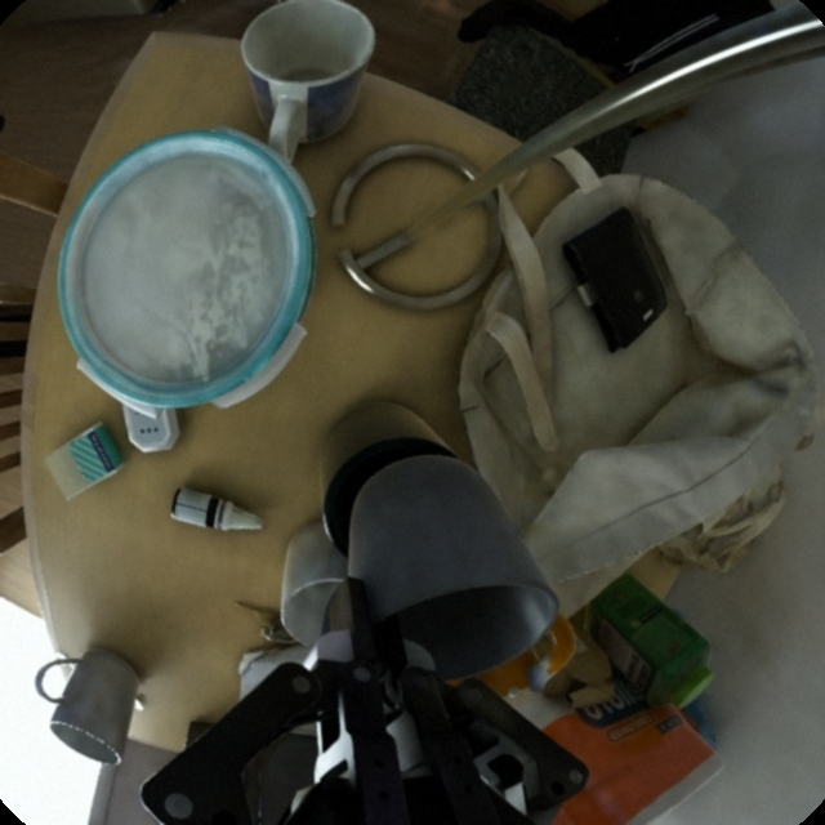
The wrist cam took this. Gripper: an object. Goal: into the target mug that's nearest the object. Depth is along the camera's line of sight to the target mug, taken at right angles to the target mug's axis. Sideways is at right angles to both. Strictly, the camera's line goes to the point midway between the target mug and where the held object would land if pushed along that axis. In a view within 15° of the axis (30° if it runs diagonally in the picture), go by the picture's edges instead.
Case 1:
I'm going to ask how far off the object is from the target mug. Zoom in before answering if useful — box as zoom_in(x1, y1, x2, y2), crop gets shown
zoom_in(160, 280, 540, 660)
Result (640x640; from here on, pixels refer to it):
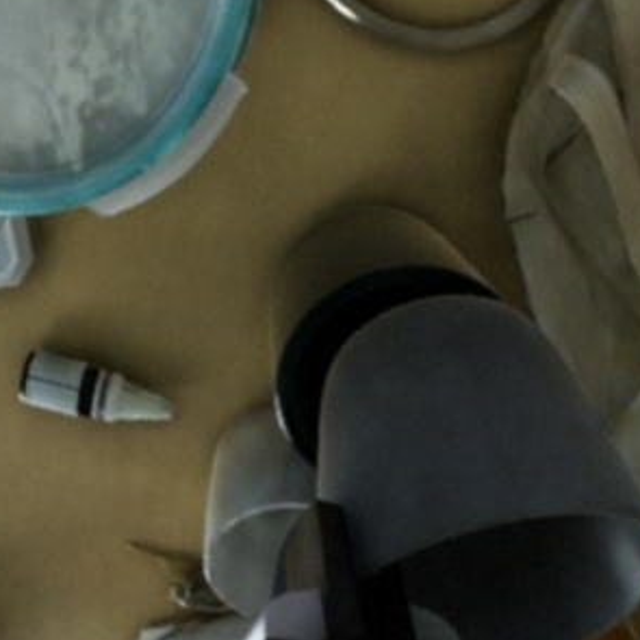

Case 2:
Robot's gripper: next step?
Swing the object's rear end 9° right and 11° to the near side, pivoting on its leading end. Move the object 10.7 mm left and 9.0 mm to the far side. Then slide it straight in.

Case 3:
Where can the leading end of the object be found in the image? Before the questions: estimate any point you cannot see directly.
(440, 386)

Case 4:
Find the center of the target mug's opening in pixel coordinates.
(407, 392)

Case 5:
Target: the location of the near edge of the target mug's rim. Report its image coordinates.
(358, 293)

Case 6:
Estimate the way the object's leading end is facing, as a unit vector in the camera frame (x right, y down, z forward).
[-0.17, -0.48, 0.86]

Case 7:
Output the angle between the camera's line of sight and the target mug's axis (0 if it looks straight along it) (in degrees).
32°

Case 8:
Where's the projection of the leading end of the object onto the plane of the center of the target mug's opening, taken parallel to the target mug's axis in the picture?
(425, 359)

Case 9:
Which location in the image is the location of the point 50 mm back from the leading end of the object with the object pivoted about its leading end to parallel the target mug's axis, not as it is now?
(489, 474)
